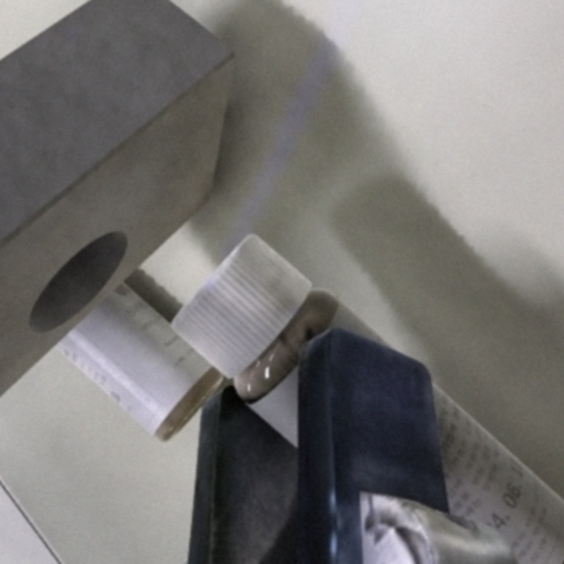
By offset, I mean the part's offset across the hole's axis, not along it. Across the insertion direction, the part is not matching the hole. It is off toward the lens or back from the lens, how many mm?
Toward the lens, 9 mm.
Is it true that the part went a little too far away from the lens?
No
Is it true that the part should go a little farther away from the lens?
Yes
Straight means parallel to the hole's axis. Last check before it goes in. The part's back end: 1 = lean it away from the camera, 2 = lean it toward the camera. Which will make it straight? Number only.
2
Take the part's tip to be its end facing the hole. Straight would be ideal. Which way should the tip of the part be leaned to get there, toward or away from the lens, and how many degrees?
Away from the lens, 13°
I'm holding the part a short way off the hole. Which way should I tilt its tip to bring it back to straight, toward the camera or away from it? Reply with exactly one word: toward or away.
away
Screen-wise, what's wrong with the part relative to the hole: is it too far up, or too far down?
It's too far up on the screen.
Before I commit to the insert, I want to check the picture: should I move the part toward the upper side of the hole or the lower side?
Move it toward the lower side in the picture.
